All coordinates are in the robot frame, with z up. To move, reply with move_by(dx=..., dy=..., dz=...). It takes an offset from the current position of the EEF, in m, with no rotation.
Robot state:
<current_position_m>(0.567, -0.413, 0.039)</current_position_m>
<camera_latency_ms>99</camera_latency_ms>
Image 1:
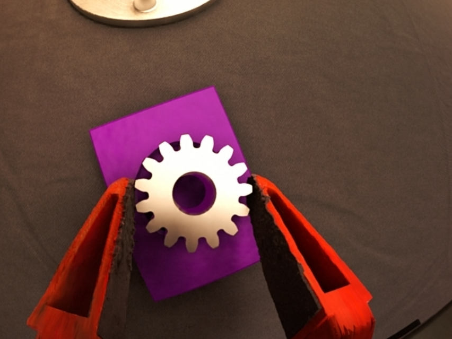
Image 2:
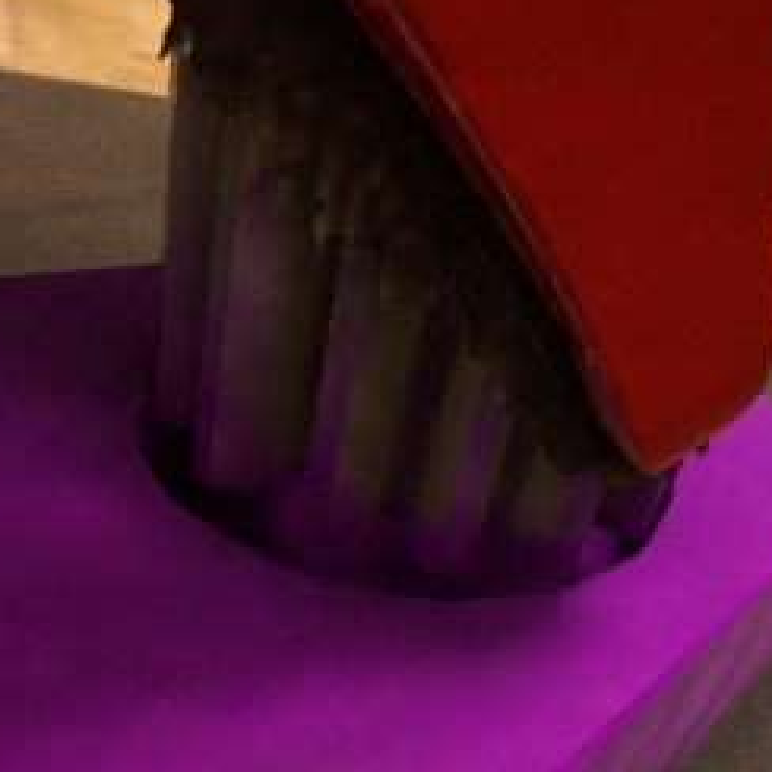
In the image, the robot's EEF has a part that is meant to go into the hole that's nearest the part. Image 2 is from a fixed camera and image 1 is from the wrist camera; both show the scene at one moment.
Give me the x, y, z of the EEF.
(0.567, -0.413, 0.039)
